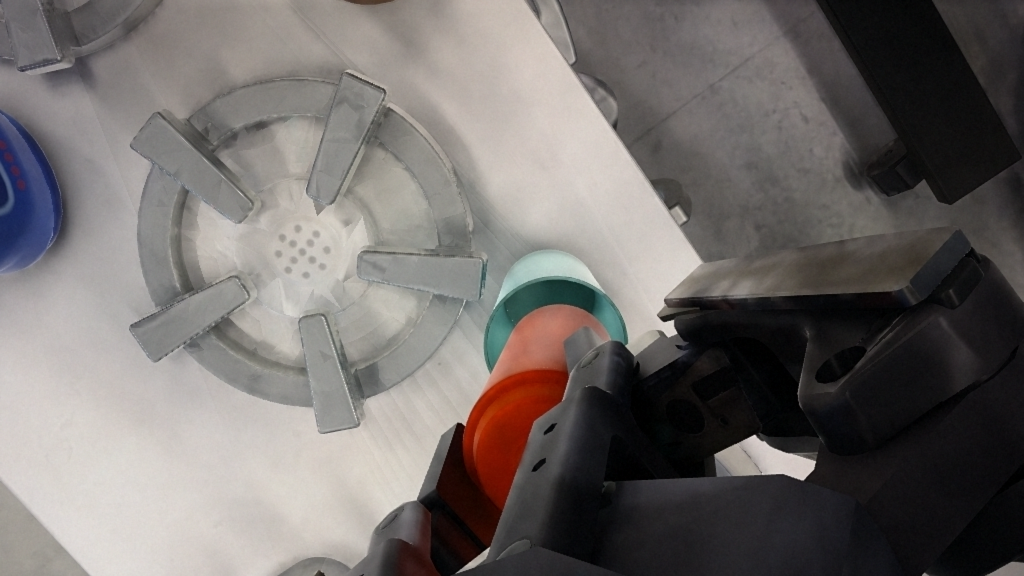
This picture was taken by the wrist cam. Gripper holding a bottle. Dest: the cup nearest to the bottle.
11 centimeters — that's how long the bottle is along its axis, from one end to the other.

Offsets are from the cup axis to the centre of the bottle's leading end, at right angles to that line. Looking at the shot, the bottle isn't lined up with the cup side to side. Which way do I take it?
Left
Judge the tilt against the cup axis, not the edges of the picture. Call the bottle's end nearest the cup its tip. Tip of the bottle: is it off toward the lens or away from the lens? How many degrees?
Away from the lens, 6°
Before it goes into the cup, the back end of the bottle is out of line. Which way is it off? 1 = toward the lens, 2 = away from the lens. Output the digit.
1
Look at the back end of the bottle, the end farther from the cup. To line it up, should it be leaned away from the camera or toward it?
Away
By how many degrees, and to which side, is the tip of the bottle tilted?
4° to the right
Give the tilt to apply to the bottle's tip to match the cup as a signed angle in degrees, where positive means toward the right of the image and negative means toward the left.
-4°
